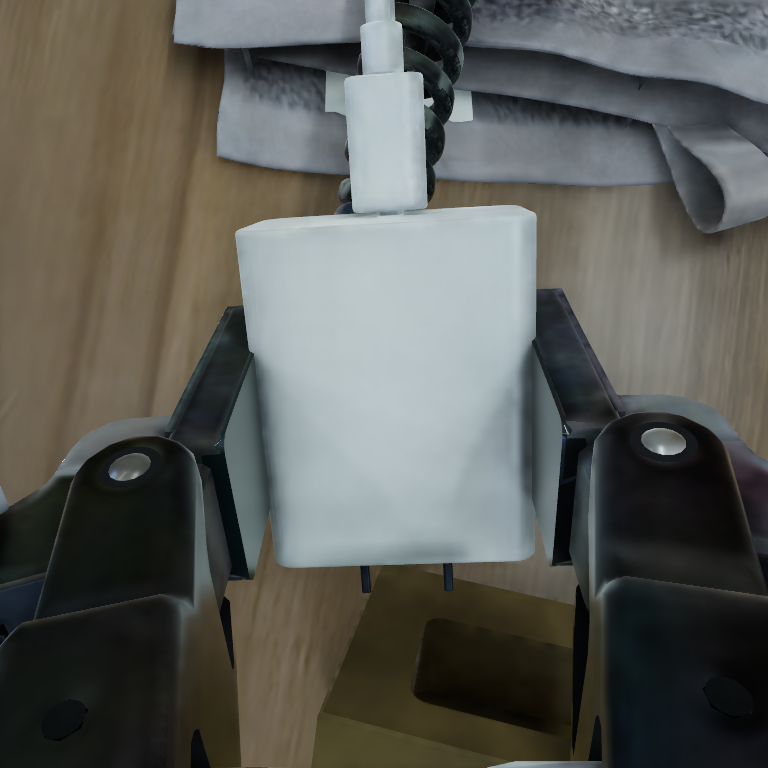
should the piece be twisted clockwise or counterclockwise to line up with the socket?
clockwise

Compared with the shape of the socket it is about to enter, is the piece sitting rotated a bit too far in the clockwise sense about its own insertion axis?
No

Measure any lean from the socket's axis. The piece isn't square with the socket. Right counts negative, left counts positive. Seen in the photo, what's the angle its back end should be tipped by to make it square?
-11°

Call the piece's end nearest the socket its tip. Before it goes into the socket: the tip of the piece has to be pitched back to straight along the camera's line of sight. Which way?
Toward the lens

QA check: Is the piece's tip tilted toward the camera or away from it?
The tip is tilted 3° away from the camera.

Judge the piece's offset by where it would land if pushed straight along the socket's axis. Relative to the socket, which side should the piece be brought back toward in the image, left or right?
Right

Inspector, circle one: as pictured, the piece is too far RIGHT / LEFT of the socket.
Left
